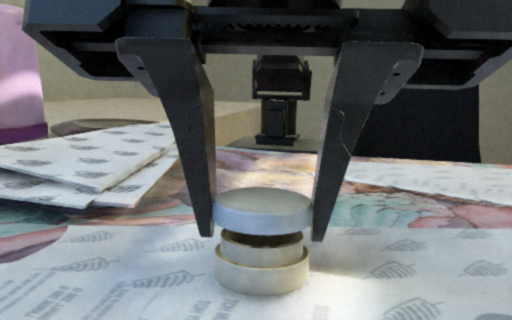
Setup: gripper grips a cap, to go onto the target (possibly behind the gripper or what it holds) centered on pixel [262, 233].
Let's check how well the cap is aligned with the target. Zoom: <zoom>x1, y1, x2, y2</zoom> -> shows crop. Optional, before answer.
<zoom>170, 110, 350, 290</zoom>
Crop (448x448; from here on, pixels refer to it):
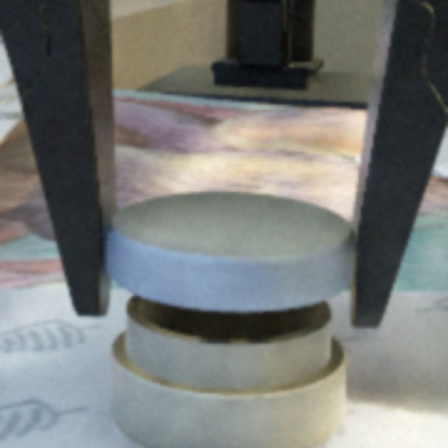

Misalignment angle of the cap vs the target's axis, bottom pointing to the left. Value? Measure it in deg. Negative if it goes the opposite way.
0

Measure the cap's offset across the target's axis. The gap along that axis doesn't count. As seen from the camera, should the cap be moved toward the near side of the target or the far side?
far

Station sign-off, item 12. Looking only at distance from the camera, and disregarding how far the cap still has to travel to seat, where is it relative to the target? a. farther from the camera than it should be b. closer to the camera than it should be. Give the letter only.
b

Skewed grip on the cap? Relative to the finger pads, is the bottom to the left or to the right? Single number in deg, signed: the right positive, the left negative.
0
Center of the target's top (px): (229, 307)
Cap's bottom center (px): (229, 270)
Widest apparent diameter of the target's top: 206 px
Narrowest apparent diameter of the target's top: 69 px
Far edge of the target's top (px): (229, 276)
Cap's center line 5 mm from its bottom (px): (230, 240)
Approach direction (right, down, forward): [-0.02, 0.99, 0.17]
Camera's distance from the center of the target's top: 18.6 cm
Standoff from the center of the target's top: 7.1 mm
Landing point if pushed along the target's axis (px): (228, 313)
